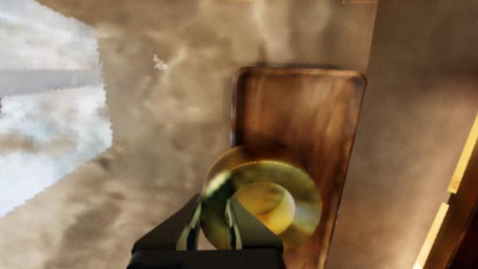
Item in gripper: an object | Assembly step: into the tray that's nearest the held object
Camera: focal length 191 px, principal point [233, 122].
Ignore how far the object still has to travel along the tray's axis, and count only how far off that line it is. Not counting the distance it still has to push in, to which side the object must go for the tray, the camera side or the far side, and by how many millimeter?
To the far side, 19.6 mm.
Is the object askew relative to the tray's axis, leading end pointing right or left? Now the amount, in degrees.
left, 3°
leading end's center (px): [254, 189]
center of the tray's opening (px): [285, 194]
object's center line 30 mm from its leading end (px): [260, 212]
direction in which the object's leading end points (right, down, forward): [-0.05, -0.29, 0.96]
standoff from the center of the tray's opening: 7.7 mm
